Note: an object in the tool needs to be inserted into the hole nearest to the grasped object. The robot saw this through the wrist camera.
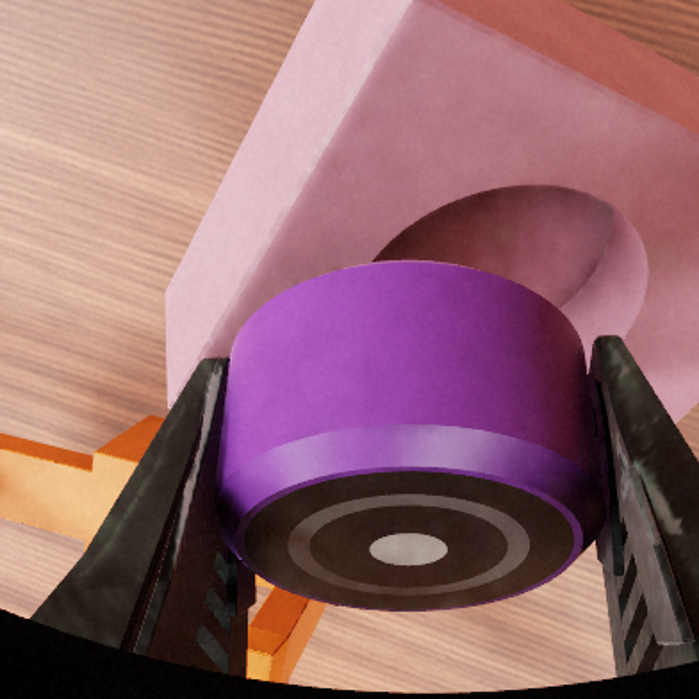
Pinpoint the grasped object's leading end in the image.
(406, 360)
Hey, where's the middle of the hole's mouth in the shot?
(498, 313)
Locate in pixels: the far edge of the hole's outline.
(523, 405)
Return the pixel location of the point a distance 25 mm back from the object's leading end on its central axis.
(408, 534)
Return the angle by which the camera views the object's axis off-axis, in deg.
54.6°
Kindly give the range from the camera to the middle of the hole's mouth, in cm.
14.7 cm
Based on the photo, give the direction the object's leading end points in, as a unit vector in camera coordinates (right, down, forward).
[0.00, -0.82, 0.57]
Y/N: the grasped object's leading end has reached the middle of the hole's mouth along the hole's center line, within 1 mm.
No
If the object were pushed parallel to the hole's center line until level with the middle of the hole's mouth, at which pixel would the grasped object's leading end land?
(384, 274)
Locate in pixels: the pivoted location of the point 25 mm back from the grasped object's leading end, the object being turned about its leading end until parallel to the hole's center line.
(448, 515)
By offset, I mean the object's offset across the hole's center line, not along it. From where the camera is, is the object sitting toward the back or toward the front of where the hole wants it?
front
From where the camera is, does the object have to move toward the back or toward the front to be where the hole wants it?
back
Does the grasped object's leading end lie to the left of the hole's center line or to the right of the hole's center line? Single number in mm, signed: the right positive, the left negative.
-14.6
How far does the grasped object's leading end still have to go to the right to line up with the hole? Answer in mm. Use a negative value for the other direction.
14.6
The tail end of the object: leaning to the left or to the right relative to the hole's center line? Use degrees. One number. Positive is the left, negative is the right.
12.2
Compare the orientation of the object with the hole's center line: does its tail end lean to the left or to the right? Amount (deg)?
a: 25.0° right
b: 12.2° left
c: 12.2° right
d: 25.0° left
b
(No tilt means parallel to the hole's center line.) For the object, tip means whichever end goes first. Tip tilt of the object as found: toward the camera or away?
As found, the tip is tilted 5.6° toward the camera.
